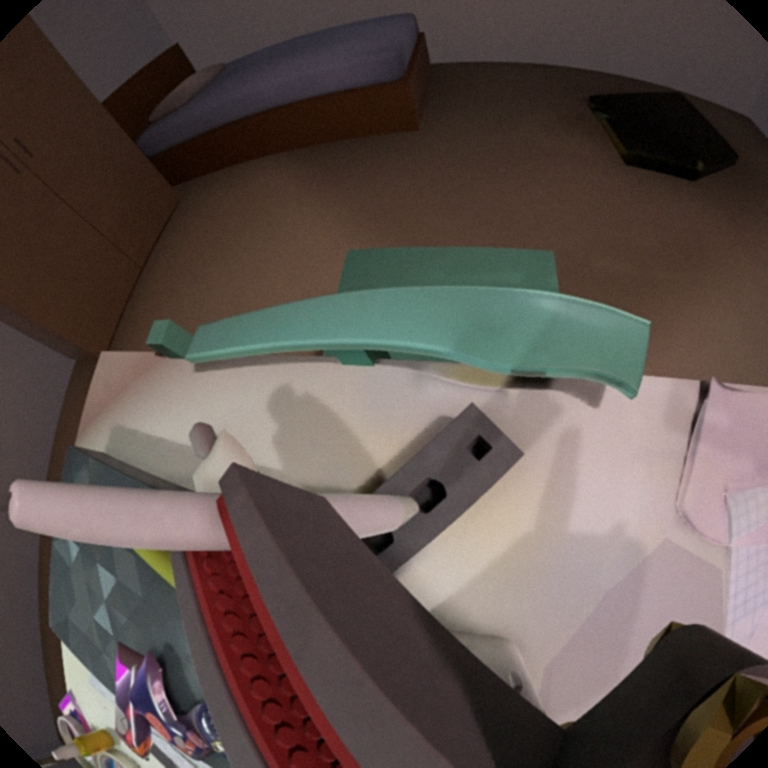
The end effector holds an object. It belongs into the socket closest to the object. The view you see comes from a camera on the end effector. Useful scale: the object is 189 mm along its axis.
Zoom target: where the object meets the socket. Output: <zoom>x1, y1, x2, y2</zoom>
<zoom>340, 440, 460, 560</zoom>
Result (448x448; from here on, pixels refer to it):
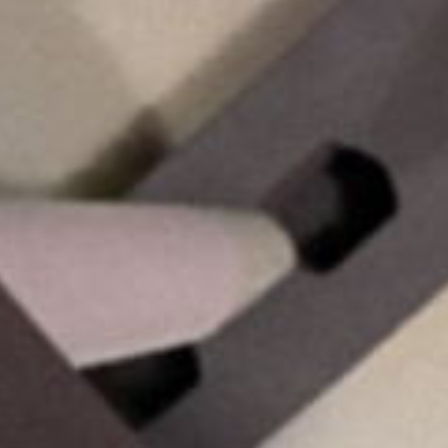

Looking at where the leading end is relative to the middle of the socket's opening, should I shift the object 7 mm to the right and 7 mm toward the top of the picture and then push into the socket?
Not yet. Tilt the object's rear end 10 degrees to the right, pivoting on its leading end. Then make that move, and slide it straight in.

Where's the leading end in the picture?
(259, 264)

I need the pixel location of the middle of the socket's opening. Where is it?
(327, 206)

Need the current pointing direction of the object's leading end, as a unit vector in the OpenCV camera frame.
[0.40, 0.29, 0.87]

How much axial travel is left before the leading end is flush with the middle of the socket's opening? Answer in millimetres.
Hard to tell from nearly end-on: about 3 to 20 mm. A look from the side would help.

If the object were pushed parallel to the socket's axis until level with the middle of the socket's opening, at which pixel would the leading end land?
(275, 263)
